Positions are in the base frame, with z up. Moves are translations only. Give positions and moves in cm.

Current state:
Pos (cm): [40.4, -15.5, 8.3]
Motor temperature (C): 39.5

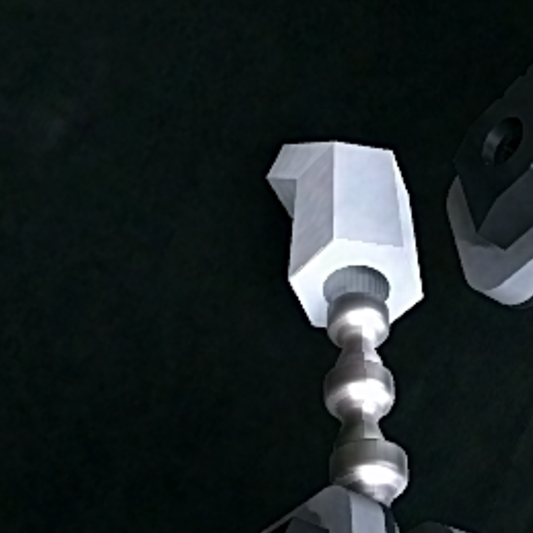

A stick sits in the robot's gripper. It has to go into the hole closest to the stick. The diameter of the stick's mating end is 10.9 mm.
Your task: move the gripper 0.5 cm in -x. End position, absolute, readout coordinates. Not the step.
[39.9, -15.5, 8.3]
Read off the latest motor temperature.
39.5 C
